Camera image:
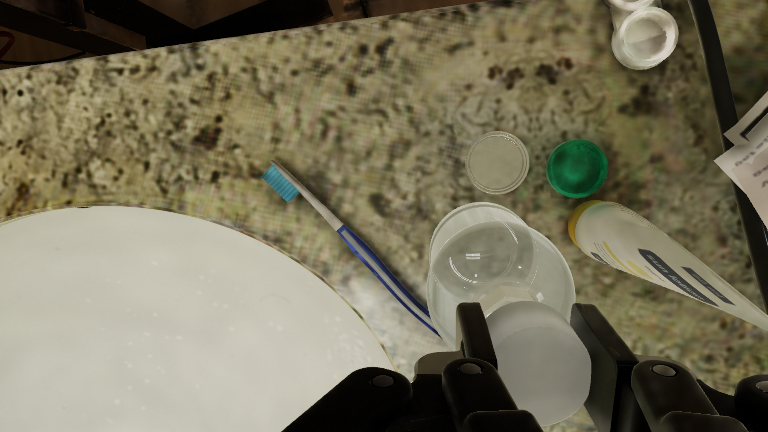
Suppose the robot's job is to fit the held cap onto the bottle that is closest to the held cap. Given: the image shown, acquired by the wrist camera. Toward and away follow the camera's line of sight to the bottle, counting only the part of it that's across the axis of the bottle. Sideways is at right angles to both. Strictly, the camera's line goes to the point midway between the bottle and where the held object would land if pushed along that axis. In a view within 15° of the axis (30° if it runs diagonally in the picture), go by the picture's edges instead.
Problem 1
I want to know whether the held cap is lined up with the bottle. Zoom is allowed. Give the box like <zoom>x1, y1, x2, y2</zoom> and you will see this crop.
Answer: <zoom>450, 230, 640, 420</zoom>
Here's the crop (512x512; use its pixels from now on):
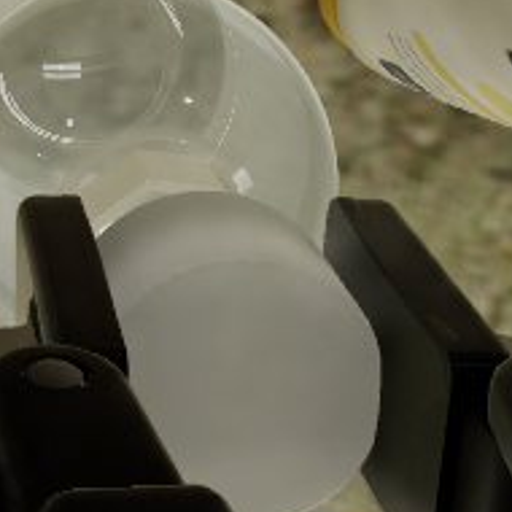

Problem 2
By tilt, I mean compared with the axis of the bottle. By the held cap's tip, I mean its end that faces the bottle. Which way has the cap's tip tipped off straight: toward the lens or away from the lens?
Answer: Toward the lens, by 6°.

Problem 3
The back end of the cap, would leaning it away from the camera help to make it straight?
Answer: No

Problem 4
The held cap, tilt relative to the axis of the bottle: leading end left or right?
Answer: left

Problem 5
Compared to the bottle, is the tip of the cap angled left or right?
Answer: Left.

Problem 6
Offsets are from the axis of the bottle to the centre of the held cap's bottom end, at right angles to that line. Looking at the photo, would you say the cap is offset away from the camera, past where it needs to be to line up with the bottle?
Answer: No

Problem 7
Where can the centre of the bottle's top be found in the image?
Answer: (175, 272)

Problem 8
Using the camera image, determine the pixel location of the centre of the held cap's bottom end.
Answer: (200, 318)

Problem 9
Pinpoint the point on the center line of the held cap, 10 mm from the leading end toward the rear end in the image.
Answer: (220, 359)

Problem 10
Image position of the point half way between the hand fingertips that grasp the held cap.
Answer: (195, 280)

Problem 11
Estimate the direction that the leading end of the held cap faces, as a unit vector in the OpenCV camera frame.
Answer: [0.04, -0.18, 0.98]

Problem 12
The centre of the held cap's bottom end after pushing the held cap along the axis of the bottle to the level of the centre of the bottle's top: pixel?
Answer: (174, 256)

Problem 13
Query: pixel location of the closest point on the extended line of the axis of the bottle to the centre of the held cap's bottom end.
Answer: (200, 335)

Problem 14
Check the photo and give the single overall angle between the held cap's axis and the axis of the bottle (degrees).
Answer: 6
